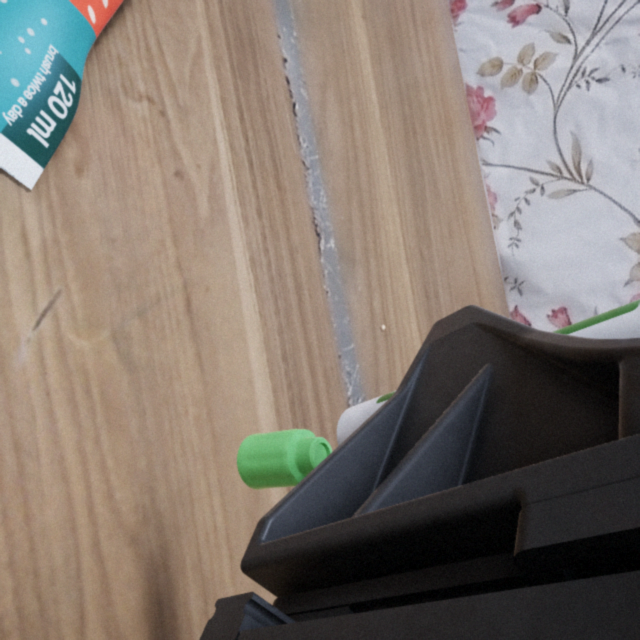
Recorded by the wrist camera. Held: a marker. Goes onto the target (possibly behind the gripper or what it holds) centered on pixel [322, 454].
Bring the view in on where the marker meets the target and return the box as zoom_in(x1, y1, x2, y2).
zoom_in(220, 330, 440, 550)
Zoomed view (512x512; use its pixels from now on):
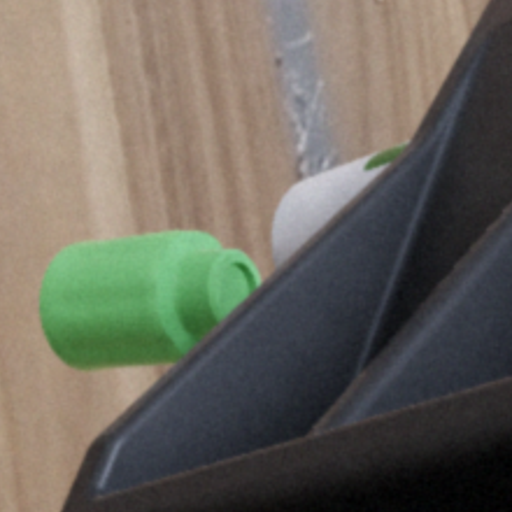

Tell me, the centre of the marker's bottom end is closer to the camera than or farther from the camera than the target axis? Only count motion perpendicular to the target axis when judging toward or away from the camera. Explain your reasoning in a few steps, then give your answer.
Leading end at (329, 253), target at (239, 290)
Gap along the axis ≈ 23.4 mm
Pushed straight on, it lands at (172, 271)
Its miss has a component of 64.1 px closer to the camera
Scale that way ≈ 5.29 px/mm
Offset = 64.1 / 5.29 = 12.1 mm
Answer: closer

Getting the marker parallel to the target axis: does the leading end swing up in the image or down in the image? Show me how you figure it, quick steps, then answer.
Leading end at (329, 253)
10 mm back along its center line: (389, 235)
If it were straight, that would be at (404, 245)
The difference has a component of 11.4 px up in the image
At about 9.5 px/mm, that's 11.4 / 9.5 = 1.2 mm
Its back end leans asin(1.2 / 10) = 7° that way, so its leading end points down in the image
Answer: up

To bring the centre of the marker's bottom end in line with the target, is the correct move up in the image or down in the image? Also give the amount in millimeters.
down, 3.1 mm

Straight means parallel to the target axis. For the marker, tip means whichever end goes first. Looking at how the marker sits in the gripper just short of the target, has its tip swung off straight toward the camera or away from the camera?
Its tip has swung 12° away from the camera.

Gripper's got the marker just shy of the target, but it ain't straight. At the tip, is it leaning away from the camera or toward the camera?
Away

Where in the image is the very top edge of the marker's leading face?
(314, 178)

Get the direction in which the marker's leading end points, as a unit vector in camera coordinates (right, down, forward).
[-0.60, 0.33, 0.73]

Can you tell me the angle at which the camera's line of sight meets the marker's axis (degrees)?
42°
